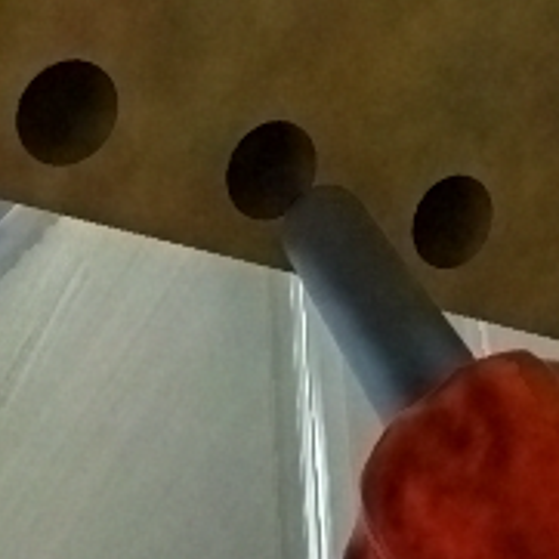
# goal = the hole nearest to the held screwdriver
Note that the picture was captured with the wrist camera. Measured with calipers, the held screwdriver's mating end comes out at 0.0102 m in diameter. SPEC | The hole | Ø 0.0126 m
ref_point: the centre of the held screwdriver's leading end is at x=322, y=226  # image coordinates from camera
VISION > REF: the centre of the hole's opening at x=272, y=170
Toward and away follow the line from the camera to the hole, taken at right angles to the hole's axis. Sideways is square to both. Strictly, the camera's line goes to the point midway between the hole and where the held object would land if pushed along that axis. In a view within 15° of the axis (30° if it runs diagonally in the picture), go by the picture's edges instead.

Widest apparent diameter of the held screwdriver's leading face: 92 px
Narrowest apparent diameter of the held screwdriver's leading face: 84 px
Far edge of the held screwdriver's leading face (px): x=352, y=256
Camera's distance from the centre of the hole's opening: 18.7 cm
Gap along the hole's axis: 17.0 mm
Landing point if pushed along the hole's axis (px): x=259, y=165

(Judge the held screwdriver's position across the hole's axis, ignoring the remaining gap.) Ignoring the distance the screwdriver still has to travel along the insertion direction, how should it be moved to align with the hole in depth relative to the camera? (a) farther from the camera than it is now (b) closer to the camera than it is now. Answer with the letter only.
a

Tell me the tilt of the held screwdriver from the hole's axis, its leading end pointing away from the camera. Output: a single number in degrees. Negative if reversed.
9

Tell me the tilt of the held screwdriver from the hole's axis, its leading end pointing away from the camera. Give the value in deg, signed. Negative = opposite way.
9
